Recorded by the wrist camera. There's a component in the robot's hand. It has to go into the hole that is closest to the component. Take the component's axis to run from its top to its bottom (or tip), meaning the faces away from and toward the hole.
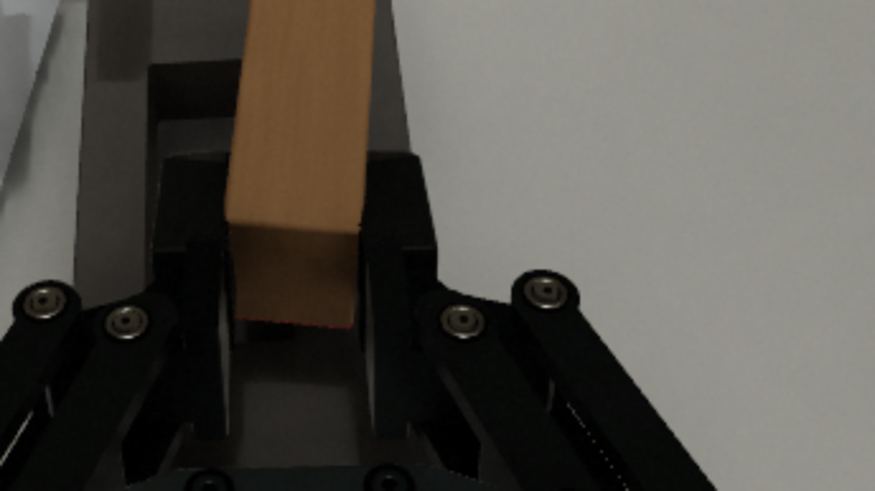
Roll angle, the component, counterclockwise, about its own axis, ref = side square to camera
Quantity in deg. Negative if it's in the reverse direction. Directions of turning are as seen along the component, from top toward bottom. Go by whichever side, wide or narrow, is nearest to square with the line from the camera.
-3

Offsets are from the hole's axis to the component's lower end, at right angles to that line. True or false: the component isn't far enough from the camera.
True

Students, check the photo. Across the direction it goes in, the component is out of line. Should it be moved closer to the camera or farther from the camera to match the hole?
Farther

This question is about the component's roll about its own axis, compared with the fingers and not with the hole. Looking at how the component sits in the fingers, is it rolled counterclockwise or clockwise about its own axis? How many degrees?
Clockwise, 6°

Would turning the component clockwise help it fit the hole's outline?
No.

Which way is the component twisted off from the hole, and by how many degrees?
Clockwise, 8°

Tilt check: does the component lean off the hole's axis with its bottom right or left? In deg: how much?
Left, 1°

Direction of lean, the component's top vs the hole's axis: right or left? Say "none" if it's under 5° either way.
none

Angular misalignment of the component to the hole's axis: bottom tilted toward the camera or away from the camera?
Away

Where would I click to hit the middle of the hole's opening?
[215, 190]

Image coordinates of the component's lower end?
[303, 178]

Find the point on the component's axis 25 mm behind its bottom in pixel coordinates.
[305, 87]

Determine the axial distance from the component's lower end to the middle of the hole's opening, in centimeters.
1.33 cm

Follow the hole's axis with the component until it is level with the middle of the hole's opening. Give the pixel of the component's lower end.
[304, 222]
